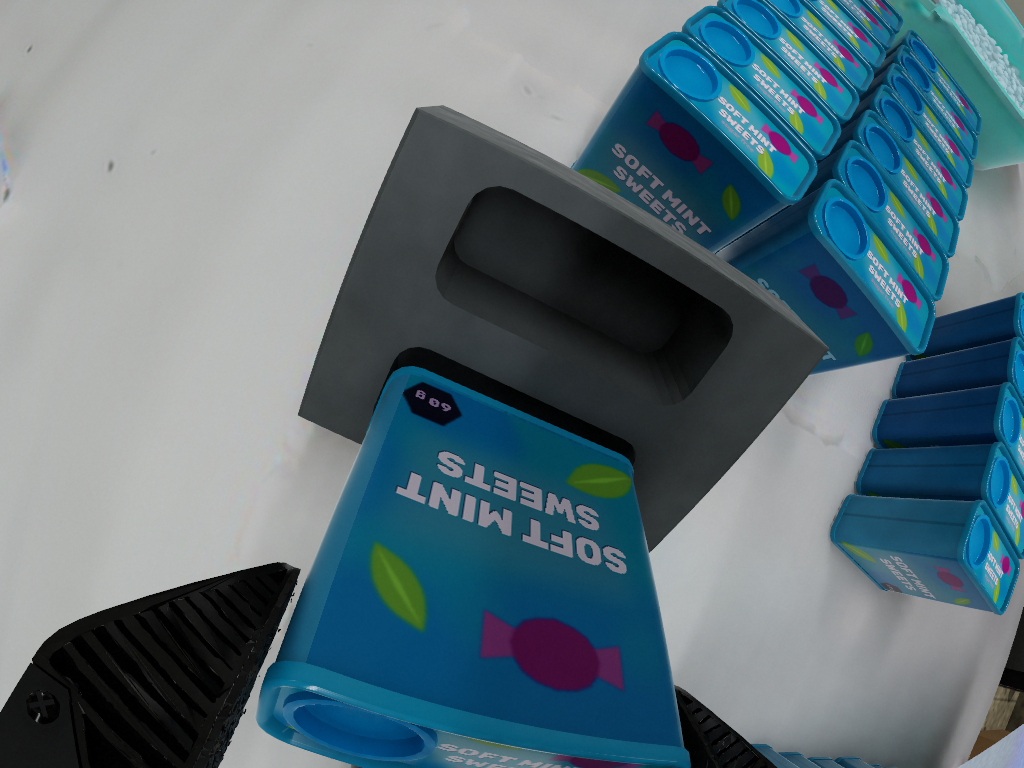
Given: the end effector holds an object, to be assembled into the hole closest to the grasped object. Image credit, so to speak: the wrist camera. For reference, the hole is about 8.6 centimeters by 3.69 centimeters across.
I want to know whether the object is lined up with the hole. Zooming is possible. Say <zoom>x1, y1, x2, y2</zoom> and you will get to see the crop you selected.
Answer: <zoom>270, 208, 830, 768</zoom>
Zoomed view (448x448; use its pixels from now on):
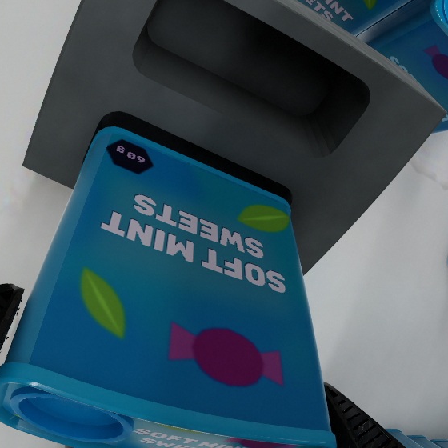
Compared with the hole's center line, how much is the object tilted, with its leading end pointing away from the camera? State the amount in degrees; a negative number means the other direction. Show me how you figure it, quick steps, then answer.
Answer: If it were straight, the object would be seen about 39° from end-on
It's seen about 38° from end-on
Its tail end leans 39 - 38 = 1° closer to the camera, so its leading end points farther from the camera
So: 1
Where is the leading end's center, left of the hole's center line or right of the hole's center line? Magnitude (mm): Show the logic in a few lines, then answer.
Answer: Leading end at (185, 197), hole at (188, 185)
Gap along the axis ≈ 5.9 mm
Pushed straight in, it lands at (186, 188)
Its miss has a component of 1.7 px left
Scale that way ≈ 2.46 px/mm
Offset = 1.7 / 2.46 = 0.7 mm
So: 0.7 mm left
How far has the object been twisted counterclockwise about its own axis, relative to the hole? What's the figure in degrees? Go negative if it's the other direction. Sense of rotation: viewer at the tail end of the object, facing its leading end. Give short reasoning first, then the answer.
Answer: Across its leading end, its midline runs from (86, 155) to (274, 233)
Matched to the hole, that would run from (87, 154) to (274, 234)
So it's rolled about 1° counterclockwise
So: 1
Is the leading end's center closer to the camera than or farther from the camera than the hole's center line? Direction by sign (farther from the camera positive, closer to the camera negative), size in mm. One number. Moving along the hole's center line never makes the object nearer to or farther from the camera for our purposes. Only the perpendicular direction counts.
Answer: 1.9
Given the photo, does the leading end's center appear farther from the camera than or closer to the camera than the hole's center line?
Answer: farther
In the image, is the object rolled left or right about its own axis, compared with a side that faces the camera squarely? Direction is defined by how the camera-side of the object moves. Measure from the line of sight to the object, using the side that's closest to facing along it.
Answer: right
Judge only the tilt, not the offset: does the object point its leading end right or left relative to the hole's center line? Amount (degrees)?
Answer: 1 degree left
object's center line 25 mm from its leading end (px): (182, 241)
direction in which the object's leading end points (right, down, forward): [0.03, -0.50, 0.86]
